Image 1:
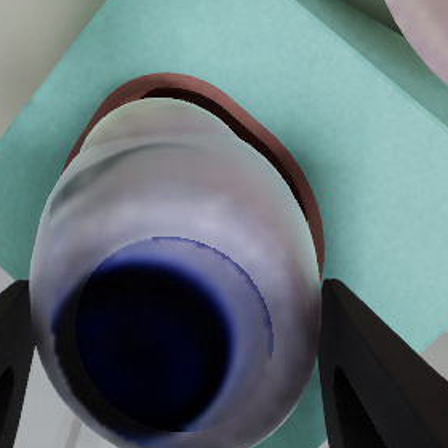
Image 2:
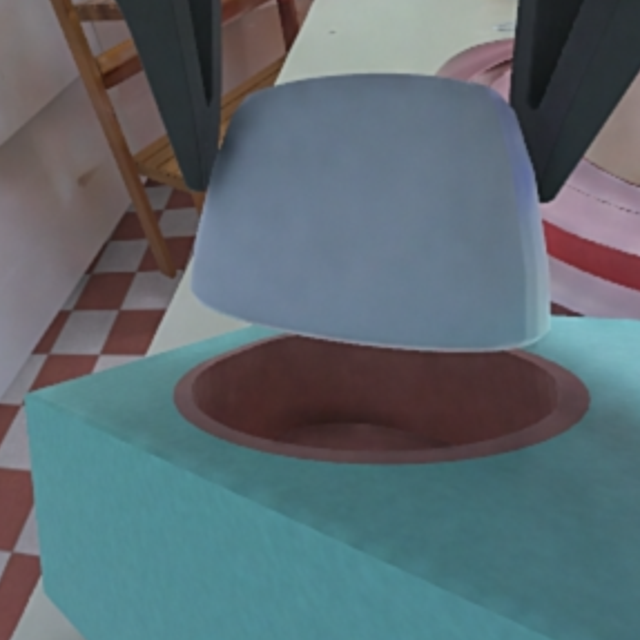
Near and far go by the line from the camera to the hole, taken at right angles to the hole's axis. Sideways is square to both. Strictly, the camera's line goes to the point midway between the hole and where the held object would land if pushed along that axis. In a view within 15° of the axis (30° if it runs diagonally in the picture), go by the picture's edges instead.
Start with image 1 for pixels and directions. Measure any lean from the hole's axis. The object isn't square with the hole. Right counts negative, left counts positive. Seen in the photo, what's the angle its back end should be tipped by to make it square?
9°

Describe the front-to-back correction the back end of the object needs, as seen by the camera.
Leaning away from the camera

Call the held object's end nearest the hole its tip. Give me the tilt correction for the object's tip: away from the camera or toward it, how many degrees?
Toward the camera, 5°

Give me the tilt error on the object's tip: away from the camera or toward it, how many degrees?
Away from the camera, 5°
